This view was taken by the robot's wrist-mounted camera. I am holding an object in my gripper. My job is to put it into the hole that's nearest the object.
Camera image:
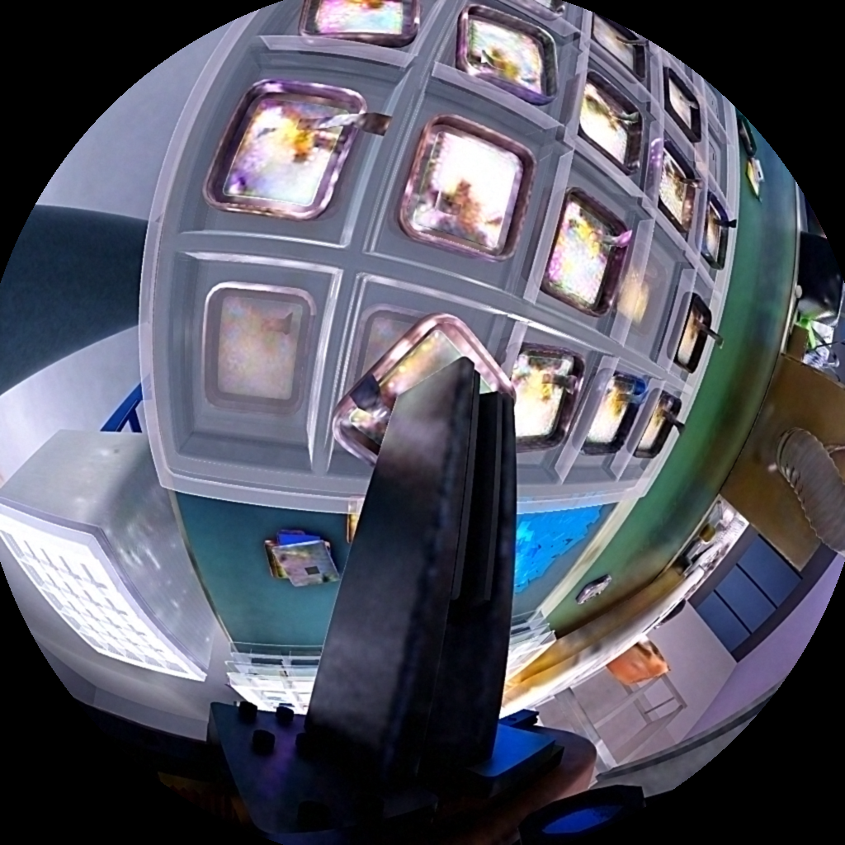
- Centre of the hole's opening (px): (419, 395)
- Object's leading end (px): (423, 402)
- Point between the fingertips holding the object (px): (453, 398)
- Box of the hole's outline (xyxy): [326, 271, 517, 482]
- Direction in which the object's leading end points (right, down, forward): [-0.28, -0.46, 0.84]
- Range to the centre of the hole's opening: 9.6 cm
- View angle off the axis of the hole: 27 degrees
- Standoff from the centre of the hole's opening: 5 mm
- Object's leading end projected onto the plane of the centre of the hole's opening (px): (418, 395)
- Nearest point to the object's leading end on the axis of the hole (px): (423, 401)
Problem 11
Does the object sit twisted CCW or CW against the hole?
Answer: It sits twisted 32° CW.
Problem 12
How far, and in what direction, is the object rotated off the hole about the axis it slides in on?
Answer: 32 degrees clockwise
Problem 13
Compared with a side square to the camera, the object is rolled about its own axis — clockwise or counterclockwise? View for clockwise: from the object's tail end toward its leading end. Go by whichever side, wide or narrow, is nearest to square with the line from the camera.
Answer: Counterclockwise
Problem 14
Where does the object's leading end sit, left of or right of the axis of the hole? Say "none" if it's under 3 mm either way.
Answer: none
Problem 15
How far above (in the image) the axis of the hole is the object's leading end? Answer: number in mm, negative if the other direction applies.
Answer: 0
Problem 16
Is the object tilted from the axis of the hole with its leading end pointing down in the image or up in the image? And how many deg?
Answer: 0 degrees
